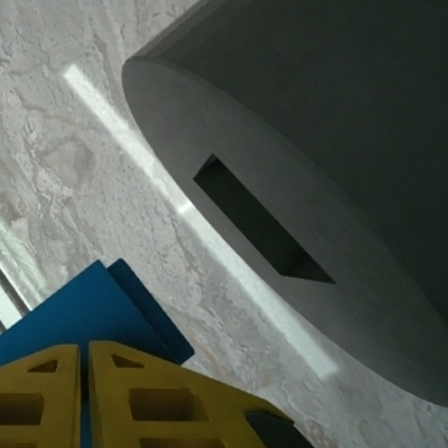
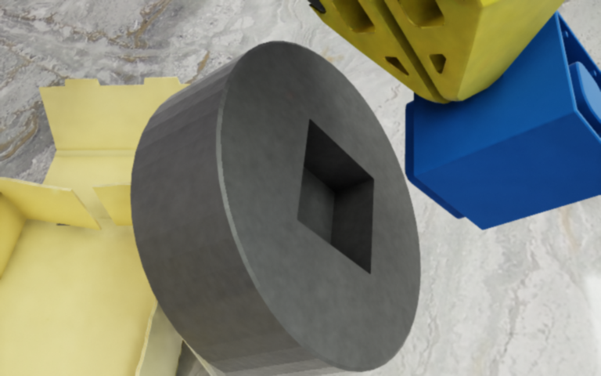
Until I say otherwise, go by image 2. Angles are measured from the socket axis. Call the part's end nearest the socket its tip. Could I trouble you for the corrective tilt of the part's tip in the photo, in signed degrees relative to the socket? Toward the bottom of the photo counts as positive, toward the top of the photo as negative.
-2.8°
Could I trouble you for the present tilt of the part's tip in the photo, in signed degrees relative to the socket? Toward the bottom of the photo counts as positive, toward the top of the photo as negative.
+2.8°
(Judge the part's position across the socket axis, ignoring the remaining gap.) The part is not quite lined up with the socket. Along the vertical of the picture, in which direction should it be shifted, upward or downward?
Downward
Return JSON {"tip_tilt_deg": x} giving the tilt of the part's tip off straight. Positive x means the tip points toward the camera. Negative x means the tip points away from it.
{"tip_tilt_deg": -5.4}
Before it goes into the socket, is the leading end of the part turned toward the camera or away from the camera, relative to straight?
away
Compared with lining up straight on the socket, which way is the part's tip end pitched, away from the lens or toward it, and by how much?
Away from the lens, 5.4°
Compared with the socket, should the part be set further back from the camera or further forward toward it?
Further back
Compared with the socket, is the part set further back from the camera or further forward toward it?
Further forward
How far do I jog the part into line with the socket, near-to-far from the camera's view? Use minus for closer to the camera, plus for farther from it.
+1.2 mm
